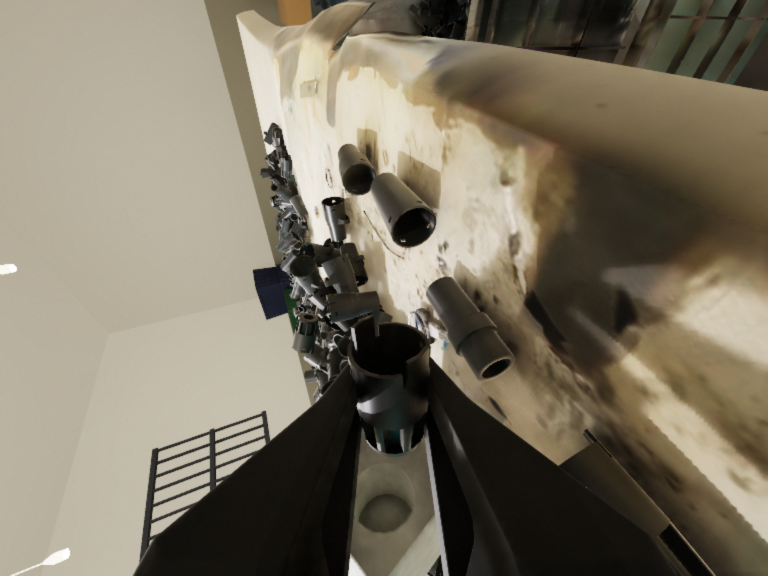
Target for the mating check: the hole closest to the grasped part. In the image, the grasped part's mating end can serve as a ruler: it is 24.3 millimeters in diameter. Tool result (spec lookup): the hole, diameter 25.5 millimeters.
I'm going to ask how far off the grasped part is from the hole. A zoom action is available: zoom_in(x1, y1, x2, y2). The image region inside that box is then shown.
zoom_in(240, 236, 580, 576)
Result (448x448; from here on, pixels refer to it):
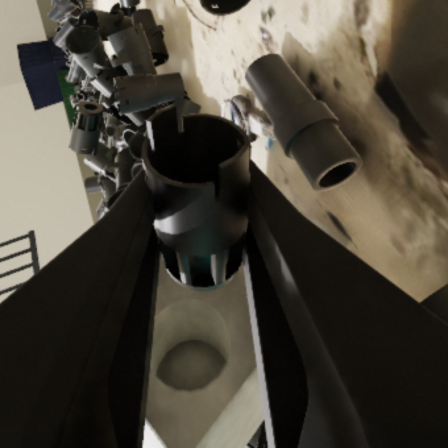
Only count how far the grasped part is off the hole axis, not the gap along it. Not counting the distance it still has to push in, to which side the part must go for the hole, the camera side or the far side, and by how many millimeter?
To the camera side, 5.3 mm.
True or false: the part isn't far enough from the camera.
False
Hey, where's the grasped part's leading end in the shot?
(203, 253)
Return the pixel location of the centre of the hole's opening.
(188, 341)
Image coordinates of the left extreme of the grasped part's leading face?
(163, 258)
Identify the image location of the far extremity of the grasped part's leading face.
(198, 221)
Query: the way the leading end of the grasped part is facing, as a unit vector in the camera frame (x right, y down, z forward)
[0.06, 0.86, 0.51]
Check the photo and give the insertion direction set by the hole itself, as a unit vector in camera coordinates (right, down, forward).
[0.06, 0.86, 0.51]
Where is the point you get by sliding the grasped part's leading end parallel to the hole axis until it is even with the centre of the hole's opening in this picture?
(207, 320)
